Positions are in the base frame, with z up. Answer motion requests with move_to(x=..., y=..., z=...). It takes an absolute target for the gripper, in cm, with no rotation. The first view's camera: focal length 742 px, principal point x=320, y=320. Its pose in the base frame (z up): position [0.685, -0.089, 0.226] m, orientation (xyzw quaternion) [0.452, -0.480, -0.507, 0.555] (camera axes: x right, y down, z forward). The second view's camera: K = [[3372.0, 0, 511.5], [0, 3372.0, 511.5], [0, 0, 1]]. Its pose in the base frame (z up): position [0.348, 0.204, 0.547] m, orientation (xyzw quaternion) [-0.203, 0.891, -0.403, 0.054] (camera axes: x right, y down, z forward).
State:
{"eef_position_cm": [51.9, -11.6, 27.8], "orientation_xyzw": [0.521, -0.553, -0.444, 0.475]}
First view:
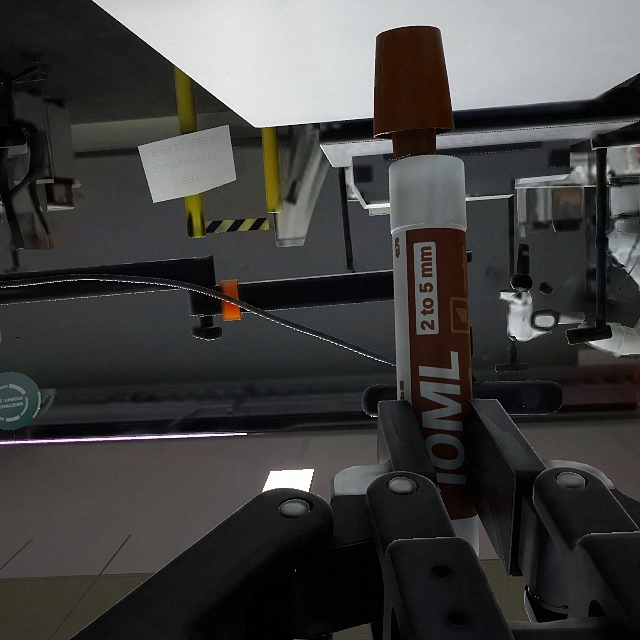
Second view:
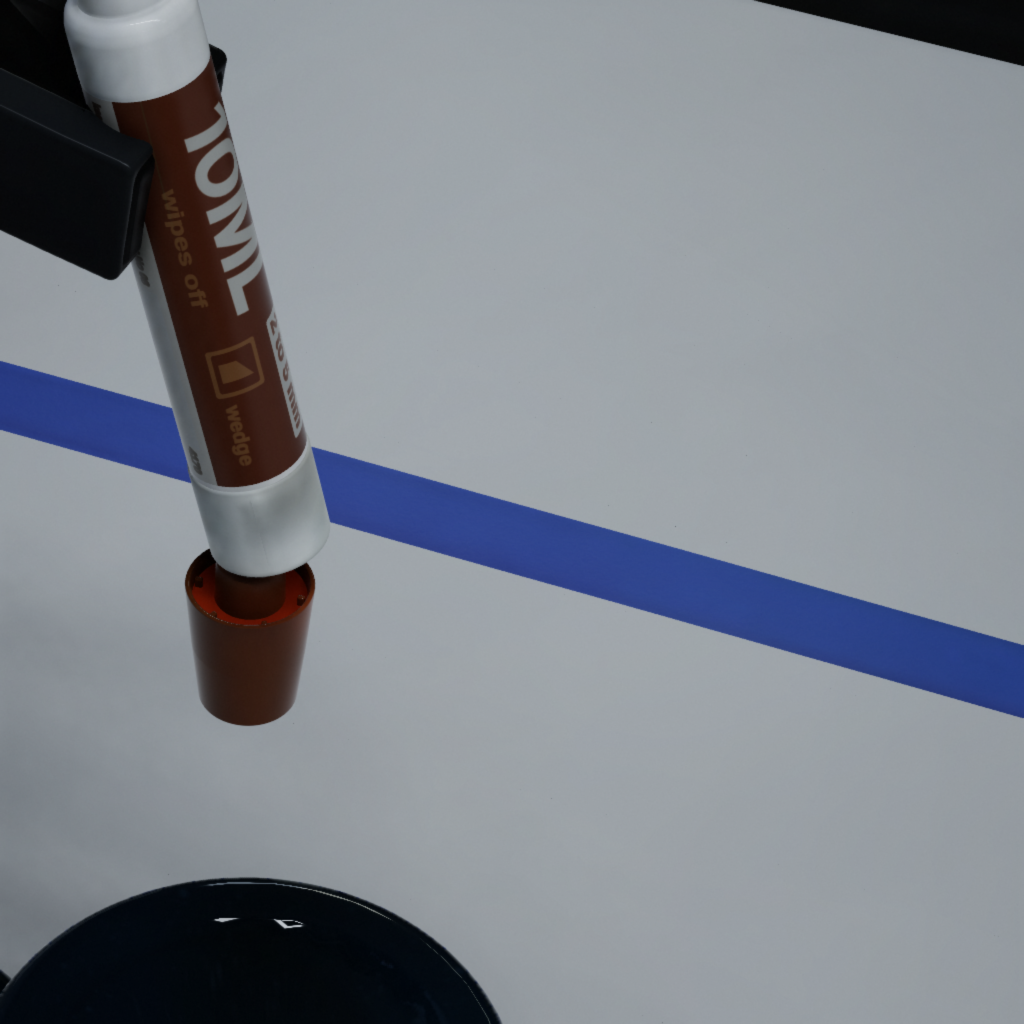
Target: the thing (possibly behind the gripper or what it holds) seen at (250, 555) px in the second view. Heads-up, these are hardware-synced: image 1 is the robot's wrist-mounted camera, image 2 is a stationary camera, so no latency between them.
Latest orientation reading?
[0.521, -0.553, -0.444, 0.475]
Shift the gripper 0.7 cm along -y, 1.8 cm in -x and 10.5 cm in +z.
move_to(x=50.1, y=-12.3, z=38.3)
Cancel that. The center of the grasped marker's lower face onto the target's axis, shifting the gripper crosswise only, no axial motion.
move_to(x=52.1, y=-11.3, z=27.8)
